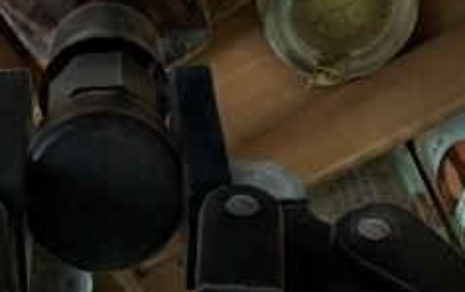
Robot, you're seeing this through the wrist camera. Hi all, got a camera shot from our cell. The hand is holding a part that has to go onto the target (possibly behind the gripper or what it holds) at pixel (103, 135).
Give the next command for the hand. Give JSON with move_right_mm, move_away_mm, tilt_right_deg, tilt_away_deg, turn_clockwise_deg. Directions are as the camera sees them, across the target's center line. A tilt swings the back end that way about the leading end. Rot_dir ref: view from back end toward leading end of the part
{"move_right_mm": 0.3, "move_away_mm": 2.6, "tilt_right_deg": -1, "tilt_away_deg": 16, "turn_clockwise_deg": 0}

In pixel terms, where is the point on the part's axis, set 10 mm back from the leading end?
(103, 180)

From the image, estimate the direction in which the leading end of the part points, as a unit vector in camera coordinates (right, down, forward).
[-0.06, -0.25, 0.97]

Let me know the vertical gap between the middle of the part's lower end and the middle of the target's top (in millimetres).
14.8

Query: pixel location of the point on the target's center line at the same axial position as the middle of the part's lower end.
(104, 176)

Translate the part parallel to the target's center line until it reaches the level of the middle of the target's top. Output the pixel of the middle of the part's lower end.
(102, 123)
